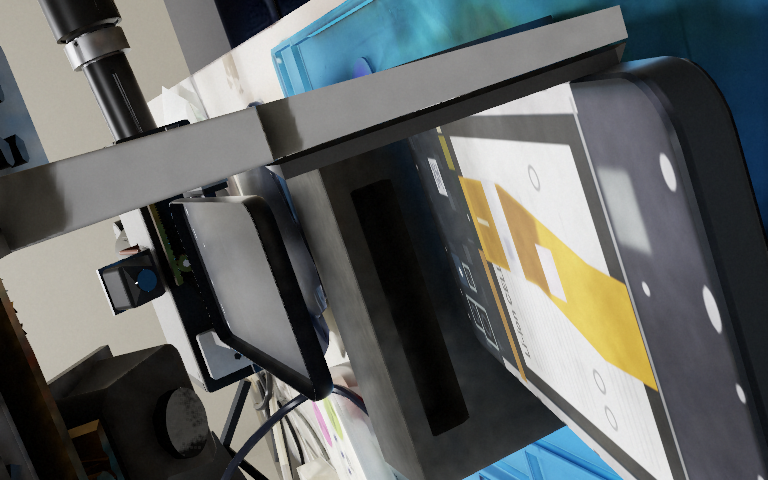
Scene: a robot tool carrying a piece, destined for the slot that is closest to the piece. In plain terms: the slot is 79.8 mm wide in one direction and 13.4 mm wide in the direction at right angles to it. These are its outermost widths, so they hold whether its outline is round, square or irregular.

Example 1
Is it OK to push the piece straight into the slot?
No. Tilt the piece's back end 7° toward the top of the picture and 11° further from the camera, pivoting on its leading end. Shift the piece 28.0 mm toward the bottom of the picture. Then slide it straight in.
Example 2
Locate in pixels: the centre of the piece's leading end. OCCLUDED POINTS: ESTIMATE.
[446, 218]
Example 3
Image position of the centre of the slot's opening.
[412, 309]
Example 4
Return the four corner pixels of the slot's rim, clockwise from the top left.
[349, 191], [389, 176], [470, 419], [433, 437]
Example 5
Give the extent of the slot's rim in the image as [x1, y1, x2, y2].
[349, 176, 470, 437]
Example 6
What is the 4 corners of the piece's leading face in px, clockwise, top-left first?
[397, 116], [421, 107], [493, 317], [470, 326]
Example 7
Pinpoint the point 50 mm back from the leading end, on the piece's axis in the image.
[493, 242]
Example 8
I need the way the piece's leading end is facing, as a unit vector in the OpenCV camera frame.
[-0.15, -0.13, 0.98]
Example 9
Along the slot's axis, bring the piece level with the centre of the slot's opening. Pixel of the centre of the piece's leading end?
[430, 218]
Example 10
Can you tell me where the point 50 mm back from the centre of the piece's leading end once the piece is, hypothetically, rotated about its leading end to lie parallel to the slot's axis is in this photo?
[535, 223]
